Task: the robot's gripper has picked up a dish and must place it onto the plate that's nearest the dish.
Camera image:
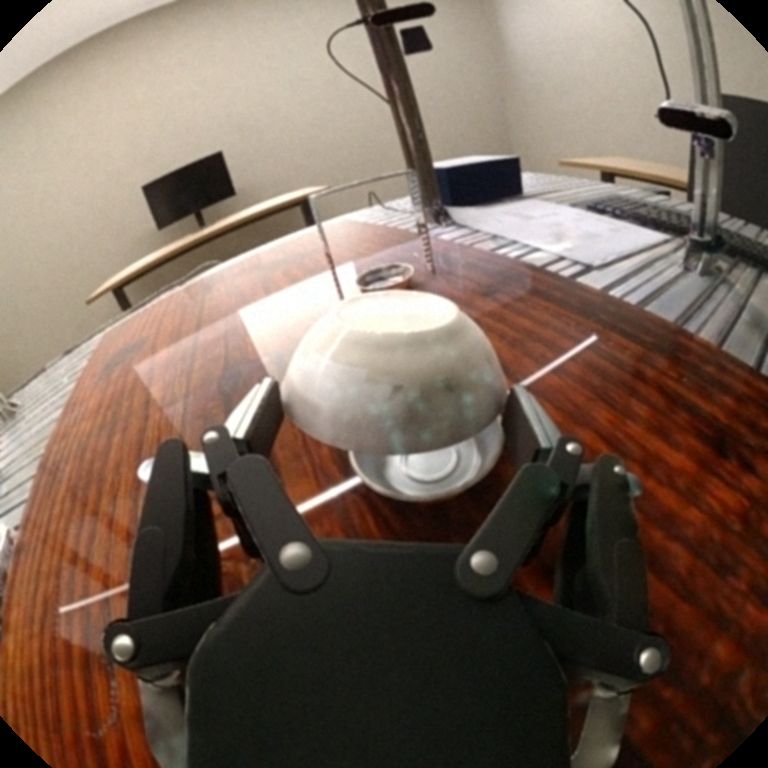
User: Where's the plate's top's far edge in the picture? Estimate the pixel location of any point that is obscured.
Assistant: (412, 382)
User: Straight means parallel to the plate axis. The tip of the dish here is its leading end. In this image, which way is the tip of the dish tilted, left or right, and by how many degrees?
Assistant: Left, 12 degrees
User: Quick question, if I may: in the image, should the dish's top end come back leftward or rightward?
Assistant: It should come back 12° leftward.
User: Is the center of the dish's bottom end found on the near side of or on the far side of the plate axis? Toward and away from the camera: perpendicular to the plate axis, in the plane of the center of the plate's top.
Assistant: far side
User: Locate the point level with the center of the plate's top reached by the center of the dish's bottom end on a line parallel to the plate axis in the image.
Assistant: (406, 423)
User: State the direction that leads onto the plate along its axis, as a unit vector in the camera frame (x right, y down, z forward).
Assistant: [0.21, 0.76, 0.61]
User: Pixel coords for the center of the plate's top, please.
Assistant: (424, 431)
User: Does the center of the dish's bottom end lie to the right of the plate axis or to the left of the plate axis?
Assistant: left
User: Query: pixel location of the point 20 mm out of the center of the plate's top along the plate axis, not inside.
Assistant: (418, 400)
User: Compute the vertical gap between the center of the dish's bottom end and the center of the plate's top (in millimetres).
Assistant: 29.3 mm
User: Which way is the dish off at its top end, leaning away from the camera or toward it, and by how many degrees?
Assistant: Away from the camera, 6°
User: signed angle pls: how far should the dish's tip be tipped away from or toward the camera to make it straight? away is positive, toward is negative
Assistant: +6°
